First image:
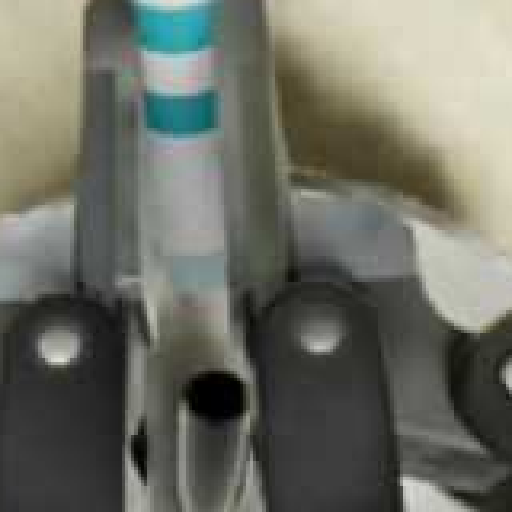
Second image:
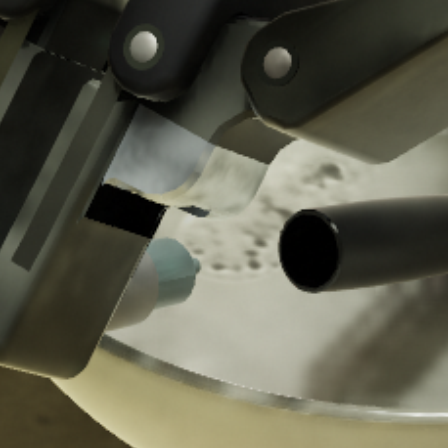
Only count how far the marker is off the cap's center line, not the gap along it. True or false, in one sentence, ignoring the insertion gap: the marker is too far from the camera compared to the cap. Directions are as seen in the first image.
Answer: False, it is not too far from the camera.

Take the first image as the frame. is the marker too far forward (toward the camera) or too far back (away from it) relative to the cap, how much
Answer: too far forward, 3 mm

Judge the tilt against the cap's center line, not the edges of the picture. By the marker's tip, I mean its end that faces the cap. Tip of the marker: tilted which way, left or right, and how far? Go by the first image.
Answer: 4.8° to the right

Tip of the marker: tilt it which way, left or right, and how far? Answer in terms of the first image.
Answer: 4.8° to the left

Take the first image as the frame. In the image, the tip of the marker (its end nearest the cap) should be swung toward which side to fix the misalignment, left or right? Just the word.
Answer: left

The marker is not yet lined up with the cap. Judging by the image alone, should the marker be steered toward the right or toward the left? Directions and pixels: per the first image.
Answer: Toward the right

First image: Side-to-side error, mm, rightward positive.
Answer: -4 mm
